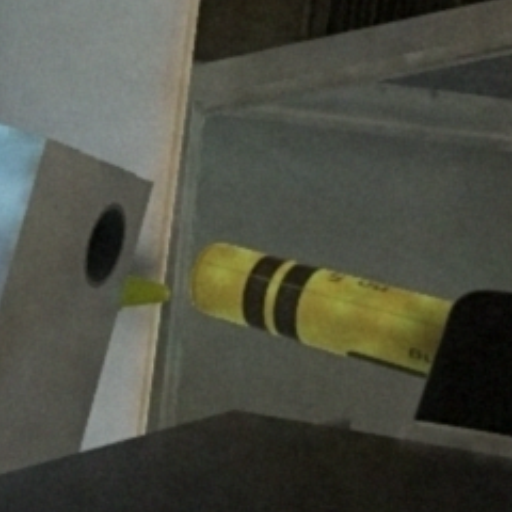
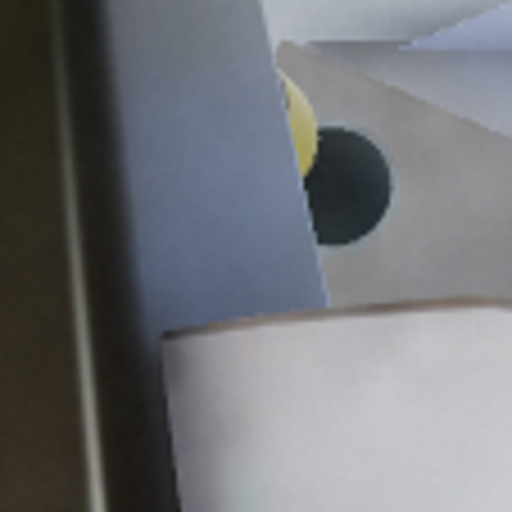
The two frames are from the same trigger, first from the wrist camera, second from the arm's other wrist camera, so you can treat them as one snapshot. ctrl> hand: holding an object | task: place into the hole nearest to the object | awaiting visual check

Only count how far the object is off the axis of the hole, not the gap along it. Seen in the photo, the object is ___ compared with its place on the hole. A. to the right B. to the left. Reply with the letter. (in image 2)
B
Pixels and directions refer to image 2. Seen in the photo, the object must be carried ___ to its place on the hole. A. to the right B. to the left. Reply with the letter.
A
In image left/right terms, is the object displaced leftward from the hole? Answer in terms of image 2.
Yes
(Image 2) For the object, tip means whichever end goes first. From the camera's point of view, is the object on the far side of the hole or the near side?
The near side
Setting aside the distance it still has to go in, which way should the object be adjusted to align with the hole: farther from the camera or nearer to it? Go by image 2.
Farther
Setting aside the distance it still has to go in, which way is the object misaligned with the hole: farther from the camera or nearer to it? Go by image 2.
Nearer
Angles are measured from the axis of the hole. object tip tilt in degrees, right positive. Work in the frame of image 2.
10
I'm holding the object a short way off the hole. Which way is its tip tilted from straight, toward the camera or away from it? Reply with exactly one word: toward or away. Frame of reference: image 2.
away
